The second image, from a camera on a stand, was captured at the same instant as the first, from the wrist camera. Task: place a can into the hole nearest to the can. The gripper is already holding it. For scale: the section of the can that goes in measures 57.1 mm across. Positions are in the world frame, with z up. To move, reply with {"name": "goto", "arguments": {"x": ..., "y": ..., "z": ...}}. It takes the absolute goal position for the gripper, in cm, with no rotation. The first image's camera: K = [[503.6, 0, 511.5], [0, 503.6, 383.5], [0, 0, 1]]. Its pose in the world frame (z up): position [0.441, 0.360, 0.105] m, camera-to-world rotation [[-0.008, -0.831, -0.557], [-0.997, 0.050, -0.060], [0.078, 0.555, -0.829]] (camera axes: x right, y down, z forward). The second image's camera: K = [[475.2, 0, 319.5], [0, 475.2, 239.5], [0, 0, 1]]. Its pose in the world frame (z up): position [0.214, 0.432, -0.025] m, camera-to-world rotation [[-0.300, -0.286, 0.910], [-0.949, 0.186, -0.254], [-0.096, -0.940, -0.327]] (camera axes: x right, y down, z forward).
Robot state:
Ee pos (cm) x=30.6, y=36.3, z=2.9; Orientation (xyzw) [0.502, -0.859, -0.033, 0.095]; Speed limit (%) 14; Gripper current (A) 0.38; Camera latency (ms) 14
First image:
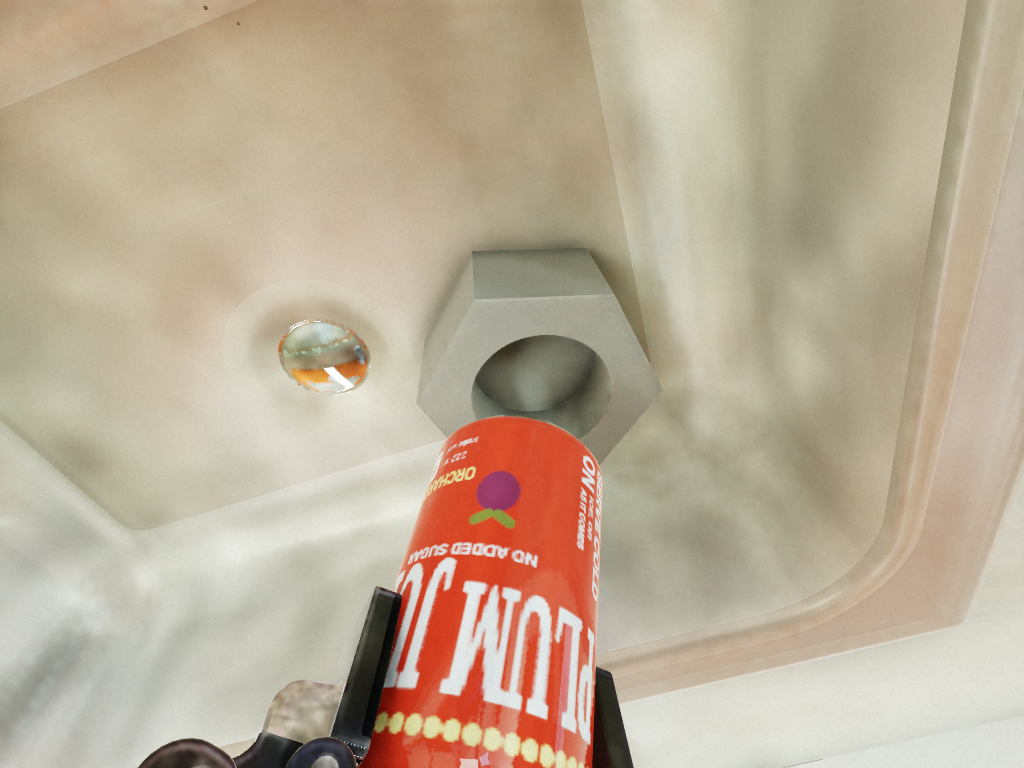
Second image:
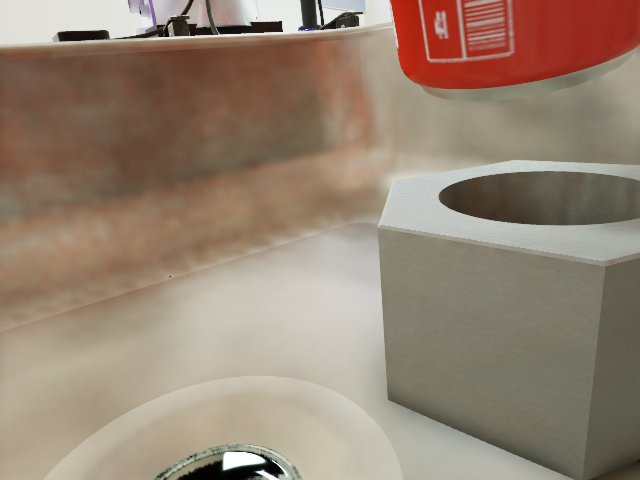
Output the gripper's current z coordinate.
2.9 cm
